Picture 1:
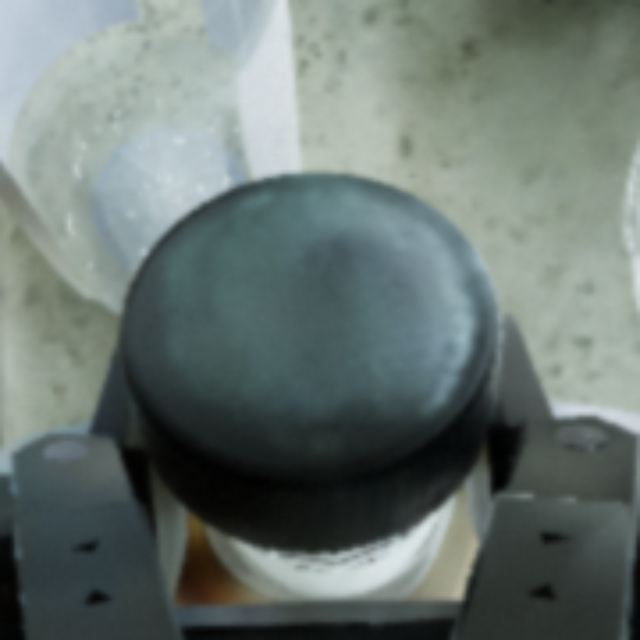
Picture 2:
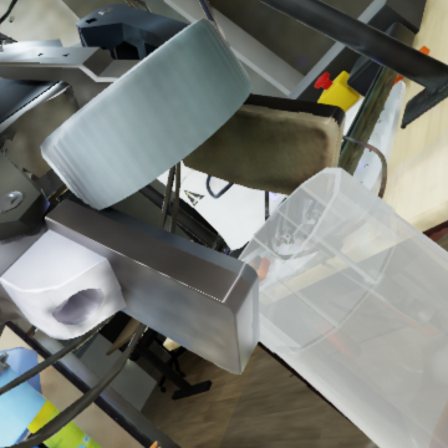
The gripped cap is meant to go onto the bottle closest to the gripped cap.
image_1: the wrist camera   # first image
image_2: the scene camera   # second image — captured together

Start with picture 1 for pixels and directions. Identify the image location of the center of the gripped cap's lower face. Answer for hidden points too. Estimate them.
(312, 393)
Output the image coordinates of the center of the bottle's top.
(322, 434)
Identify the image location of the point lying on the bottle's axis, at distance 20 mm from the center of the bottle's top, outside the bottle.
(320, 407)
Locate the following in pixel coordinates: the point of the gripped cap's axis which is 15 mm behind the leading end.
(306, 316)
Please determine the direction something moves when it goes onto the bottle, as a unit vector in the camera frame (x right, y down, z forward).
[0.12, 0.17, 0.98]
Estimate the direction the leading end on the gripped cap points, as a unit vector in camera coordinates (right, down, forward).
[0.13, 0.52, 0.85]
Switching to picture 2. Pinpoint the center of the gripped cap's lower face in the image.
(167, 144)
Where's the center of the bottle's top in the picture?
(276, 236)
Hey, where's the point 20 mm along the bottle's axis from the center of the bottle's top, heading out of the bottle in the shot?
(196, 172)
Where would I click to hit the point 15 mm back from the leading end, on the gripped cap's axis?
(120, 84)
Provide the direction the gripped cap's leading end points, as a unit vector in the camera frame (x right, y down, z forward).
[0.60, 0.77, 0.22]
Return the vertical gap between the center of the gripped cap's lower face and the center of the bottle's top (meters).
0.0283 m
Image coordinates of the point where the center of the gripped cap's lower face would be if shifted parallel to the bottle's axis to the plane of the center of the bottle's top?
(278, 233)
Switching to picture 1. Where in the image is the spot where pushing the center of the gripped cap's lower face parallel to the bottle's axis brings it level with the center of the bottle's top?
(316, 433)
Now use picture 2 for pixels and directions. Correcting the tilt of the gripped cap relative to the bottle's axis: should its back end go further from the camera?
yes
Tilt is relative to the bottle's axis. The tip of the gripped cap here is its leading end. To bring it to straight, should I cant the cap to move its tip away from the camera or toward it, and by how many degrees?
Tip toward the camera, 16.9°
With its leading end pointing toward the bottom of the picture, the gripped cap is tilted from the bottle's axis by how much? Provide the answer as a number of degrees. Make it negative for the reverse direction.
+13.7
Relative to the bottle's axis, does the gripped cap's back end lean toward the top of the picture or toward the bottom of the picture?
up
